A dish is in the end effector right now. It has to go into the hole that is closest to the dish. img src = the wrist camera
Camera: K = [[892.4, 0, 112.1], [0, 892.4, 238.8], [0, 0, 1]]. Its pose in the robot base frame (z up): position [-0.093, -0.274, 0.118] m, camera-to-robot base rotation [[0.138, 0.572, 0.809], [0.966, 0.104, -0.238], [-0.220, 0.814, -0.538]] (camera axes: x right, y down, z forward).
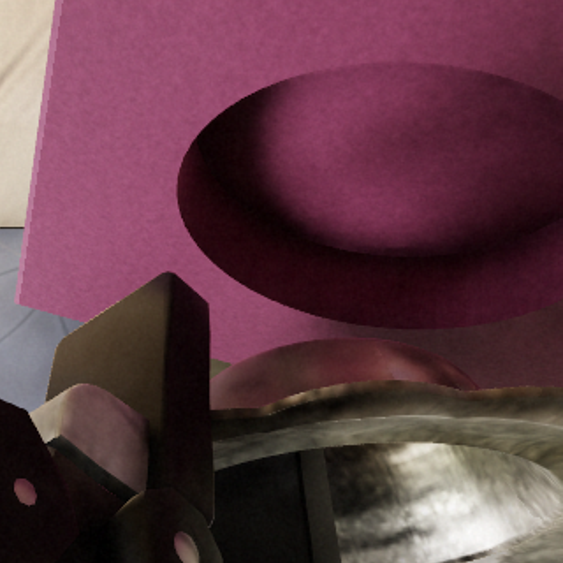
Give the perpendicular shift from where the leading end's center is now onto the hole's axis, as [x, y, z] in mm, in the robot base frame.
[-31.4, 6.6, 0.0]
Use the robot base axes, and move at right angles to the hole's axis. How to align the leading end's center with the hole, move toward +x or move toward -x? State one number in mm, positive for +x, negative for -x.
-31.4
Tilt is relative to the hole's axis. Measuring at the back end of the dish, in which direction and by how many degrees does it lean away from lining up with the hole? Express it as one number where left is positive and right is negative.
-13.5°
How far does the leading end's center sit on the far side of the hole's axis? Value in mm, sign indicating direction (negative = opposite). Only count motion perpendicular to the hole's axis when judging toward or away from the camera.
31.2
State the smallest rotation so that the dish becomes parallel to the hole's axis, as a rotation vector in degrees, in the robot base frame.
[13, 0, 0]
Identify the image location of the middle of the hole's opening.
(389, 220)
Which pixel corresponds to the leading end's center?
(322, 390)
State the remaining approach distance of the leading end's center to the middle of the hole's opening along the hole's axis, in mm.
12.6 mm
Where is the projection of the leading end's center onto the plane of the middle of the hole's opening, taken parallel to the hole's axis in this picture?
(329, 324)
